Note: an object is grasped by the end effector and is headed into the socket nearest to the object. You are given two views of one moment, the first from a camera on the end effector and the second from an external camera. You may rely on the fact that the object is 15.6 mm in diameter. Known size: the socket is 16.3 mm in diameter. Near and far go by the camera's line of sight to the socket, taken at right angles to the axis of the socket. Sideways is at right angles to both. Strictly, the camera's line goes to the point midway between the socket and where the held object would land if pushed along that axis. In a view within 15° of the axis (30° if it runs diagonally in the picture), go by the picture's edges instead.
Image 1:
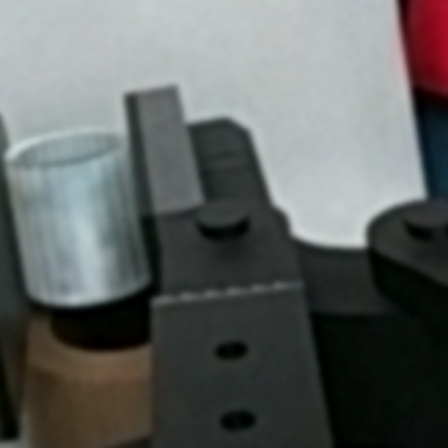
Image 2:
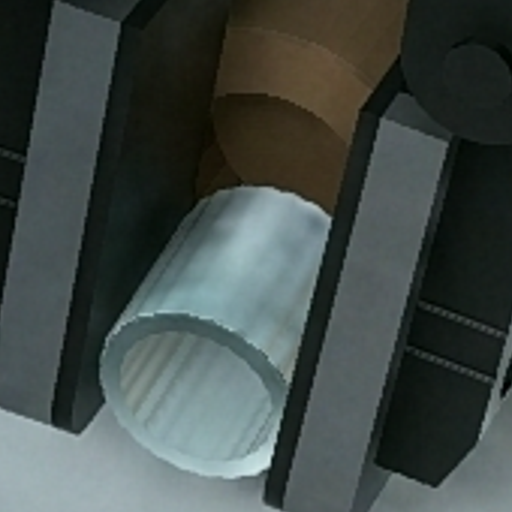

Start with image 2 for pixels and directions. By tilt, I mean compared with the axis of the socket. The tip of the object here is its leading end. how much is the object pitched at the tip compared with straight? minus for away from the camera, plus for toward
+7.4°

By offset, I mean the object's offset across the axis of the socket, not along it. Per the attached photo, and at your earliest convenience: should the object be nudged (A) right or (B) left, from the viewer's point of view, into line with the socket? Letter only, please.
B

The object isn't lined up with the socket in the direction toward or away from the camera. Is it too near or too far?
Too far

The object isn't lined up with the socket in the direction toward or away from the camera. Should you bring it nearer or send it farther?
Nearer

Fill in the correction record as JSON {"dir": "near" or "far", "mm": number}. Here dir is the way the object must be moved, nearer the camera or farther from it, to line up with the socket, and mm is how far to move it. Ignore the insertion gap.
{"dir": "near", "mm": 4}
